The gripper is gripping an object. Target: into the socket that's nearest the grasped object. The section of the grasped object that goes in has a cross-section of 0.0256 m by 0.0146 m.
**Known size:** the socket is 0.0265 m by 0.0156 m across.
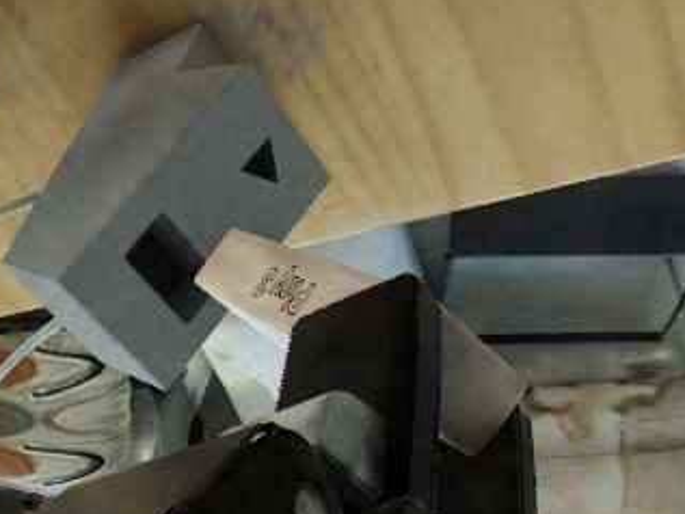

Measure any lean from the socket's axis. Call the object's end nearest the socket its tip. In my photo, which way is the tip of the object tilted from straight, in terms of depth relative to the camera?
Away from the camera
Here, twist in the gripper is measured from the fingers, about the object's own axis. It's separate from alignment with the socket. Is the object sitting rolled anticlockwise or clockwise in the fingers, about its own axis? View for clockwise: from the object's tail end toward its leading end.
anticlockwise
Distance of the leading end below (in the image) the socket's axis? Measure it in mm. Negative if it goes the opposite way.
0.0
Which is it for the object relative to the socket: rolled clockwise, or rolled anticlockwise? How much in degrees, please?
8° anticlockwise
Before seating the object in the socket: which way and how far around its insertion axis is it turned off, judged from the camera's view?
counterclockwise 8°
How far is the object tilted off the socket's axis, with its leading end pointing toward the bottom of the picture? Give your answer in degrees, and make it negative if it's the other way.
-6
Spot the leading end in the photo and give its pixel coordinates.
x=254, y=286
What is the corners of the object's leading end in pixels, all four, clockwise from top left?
x=231, y=225, x=312, y=292, x=275, y=344, x=191, y=280
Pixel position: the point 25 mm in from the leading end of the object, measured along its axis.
x=303, y=310
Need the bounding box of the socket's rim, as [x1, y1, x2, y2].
[122, 210, 223, 326]
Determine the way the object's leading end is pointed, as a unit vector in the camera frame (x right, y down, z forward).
[-0.46, -0.13, 0.88]
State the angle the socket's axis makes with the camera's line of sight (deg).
32
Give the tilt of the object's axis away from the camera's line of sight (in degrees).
25
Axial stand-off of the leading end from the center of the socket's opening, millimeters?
33.8 mm
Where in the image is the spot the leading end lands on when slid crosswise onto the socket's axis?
x=254, y=286
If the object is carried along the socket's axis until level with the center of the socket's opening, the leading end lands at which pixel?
x=174, y=269
